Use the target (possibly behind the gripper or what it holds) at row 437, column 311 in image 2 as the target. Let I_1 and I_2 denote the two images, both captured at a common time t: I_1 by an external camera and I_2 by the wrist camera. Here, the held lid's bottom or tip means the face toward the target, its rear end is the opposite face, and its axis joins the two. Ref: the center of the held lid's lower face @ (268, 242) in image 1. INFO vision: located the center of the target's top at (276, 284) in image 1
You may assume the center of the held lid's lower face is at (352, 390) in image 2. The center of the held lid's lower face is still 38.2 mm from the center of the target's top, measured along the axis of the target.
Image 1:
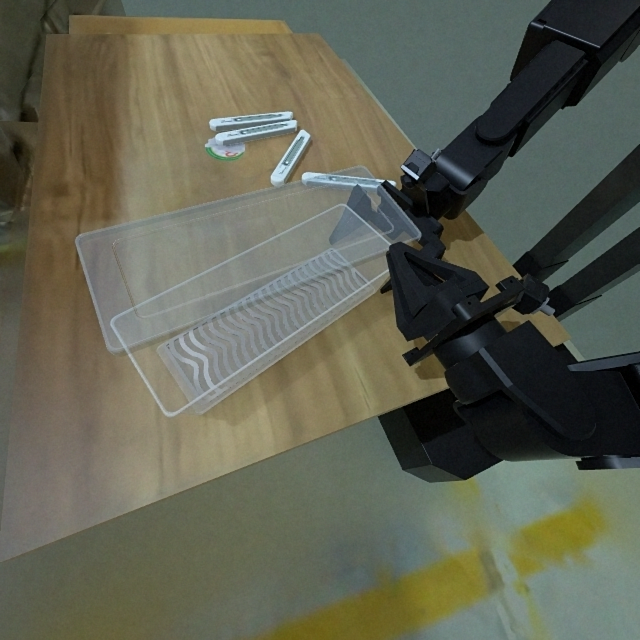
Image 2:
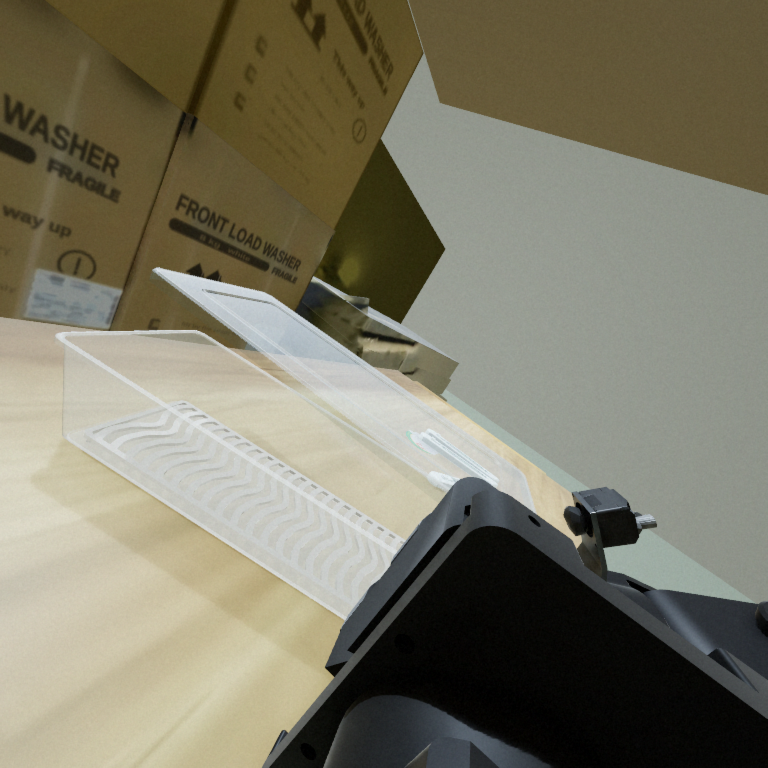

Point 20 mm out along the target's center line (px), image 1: (276, 272)
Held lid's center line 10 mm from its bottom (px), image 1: (268, 234)
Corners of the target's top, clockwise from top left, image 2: (46, 330), (198, 329), (473, 502), (505, 623)
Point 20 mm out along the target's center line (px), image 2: (324, 414)
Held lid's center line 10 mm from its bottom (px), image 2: (359, 379)
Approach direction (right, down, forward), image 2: [-0.51, 0.83, 0.23]
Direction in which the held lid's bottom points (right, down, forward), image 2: [-0.51, 0.81, 0.28]
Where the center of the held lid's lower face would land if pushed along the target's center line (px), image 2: (328, 432)
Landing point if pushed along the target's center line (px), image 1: (269, 268)
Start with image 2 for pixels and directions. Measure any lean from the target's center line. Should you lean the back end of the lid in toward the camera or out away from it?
away
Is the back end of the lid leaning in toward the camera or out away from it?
toward
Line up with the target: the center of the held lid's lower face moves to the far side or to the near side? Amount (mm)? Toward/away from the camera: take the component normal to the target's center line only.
20 mm to the near side
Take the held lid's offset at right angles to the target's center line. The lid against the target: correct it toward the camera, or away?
toward the camera
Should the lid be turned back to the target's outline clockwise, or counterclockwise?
counterclockwise
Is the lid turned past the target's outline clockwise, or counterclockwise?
clockwise
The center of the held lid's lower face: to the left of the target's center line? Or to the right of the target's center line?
Right
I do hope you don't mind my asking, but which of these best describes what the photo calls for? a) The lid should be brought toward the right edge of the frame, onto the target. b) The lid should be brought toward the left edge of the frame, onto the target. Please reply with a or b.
b
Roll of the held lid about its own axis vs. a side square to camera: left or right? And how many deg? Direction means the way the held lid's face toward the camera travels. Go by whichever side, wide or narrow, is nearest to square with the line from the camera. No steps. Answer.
16 degrees left
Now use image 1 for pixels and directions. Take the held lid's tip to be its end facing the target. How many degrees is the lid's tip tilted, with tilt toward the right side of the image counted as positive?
-2°
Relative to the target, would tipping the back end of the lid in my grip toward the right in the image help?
No
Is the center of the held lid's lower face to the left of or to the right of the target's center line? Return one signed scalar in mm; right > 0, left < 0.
-6
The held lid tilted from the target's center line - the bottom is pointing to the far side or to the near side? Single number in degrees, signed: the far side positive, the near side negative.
2
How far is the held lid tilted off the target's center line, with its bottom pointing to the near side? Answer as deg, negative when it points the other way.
-2
